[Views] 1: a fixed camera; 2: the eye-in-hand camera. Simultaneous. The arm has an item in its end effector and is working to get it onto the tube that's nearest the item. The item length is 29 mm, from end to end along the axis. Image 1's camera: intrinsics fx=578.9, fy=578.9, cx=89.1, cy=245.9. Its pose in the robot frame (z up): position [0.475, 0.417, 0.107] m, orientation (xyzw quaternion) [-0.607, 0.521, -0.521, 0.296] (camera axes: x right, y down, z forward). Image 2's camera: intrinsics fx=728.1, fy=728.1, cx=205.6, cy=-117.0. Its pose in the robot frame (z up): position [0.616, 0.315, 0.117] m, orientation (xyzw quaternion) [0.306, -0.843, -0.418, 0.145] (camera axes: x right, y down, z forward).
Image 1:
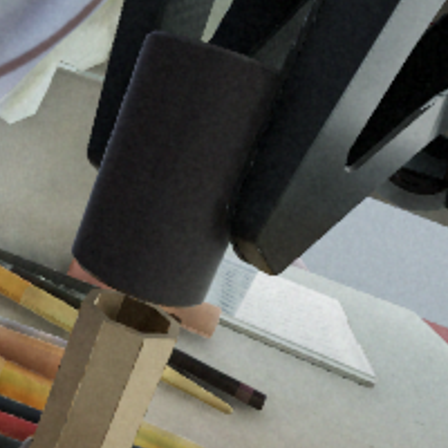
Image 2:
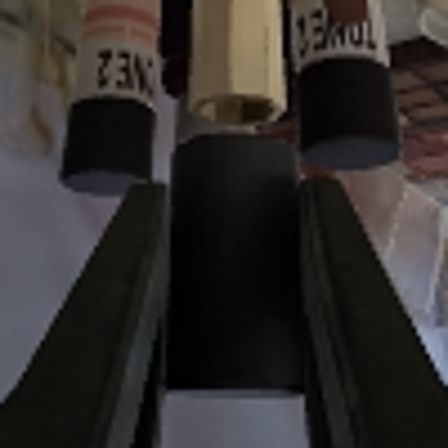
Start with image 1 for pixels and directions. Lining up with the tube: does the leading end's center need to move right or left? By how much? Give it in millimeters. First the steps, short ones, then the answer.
Leading end at (136, 276), tube at (133, 312)
Gap along the axis ≈ 5.4 mm
Pushed straight on, it lands at (122, 312)
Its miss has a component of 10.3 px left
Scale that way ≈ 7.46 px/mm
Offset = 10.3 / 7.46 = 1.4 mm
=> 1.4 mm right
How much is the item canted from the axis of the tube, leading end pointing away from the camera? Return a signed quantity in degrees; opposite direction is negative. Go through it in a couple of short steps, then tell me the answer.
If it were straight, the item would be seen about 73° from end-on
It's seen about 73° from end-on
Its rear end leans 73 - 73 = 0°
=> 0
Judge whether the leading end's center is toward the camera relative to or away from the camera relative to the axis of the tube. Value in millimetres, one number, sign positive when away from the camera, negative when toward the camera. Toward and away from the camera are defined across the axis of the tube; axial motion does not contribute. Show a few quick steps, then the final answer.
Image 1: leading end at (136, 276), tube at (133, 312)
Image 2: leading end at (234, 152), tube at (237, 111)
Let g be the gap along the axis, d the offset away from image 1's camera, and s the offset to the right in image 1
s ≈ -1.4 mm
In image 1 it looks 4.6 mm out along the axis: 0.93 g + 0.36 d = 4.6
In image 2 it looks 5.7 mm out along the axis: 0.94 g - 0.3 d - 0.18 s = 5.7
Solving: g = 5.4 mm, d = -1.2 mm
=> -1.2
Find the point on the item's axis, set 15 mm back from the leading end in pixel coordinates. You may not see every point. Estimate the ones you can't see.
(178, 168)
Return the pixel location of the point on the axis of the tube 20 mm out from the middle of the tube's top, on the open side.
(188, 174)
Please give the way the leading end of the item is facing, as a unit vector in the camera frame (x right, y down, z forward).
[-0.33, 0.91, 0.27]
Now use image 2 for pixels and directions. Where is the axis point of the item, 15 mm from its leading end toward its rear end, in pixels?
(235, 266)
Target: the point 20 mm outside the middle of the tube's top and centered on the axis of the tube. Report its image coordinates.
(240, 260)
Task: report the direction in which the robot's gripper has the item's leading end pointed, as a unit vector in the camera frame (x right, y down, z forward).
[0.02, -0.79, 0.62]
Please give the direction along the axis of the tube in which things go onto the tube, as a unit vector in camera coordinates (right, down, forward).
[0.01, -0.79, 0.61]
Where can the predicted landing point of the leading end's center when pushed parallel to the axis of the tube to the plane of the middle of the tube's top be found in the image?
(234, 115)
